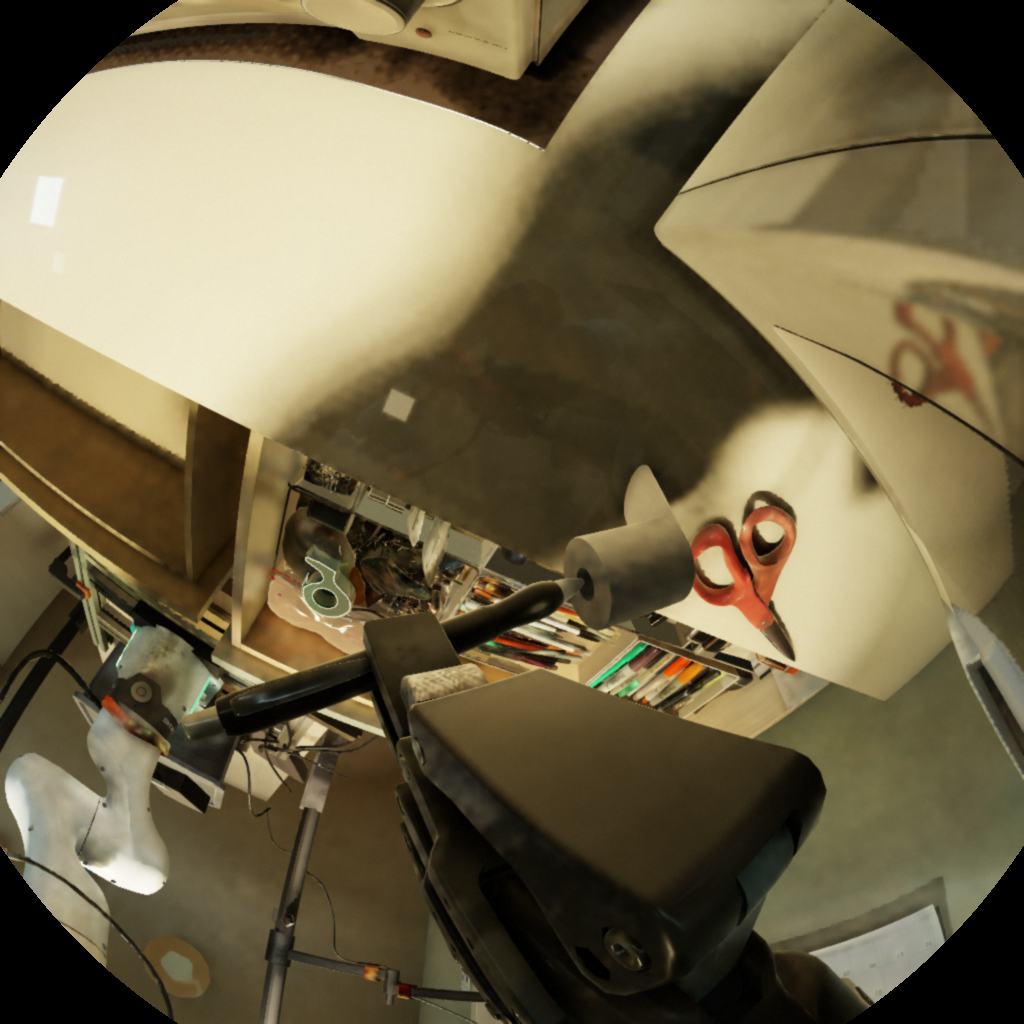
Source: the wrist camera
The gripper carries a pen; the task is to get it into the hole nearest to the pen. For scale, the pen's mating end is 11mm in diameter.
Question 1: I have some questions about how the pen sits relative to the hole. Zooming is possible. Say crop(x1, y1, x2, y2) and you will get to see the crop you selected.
crop(480, 510, 640, 670)
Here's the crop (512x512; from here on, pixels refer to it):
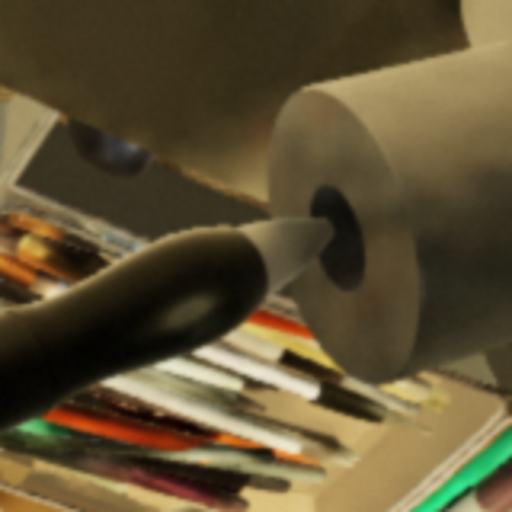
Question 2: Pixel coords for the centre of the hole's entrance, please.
[336, 238]
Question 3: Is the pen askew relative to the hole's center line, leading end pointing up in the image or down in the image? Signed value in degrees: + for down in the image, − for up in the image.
-7
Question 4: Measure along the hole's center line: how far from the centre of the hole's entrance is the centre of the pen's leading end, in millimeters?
0.6 mm
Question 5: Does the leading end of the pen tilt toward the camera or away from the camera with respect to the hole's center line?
away
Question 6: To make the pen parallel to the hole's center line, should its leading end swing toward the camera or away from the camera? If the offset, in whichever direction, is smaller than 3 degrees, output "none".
toward
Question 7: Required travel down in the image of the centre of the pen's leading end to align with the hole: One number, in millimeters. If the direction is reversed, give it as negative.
+1.6
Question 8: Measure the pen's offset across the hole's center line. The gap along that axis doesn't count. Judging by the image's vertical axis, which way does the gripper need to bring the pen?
Down
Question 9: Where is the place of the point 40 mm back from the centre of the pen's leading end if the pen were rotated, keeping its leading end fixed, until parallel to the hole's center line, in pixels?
[19, 307]
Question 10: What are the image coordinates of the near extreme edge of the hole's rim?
[361, 232]
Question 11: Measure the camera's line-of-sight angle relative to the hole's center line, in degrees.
64 degrees
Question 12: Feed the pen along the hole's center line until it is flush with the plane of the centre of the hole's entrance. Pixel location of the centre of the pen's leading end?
[332, 226]
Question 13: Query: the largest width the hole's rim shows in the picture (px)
110 px
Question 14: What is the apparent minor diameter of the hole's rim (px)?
49 px
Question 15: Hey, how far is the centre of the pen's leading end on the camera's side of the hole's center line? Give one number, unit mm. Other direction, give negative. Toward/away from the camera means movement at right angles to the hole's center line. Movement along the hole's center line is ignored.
-0.4
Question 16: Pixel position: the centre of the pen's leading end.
[327, 227]
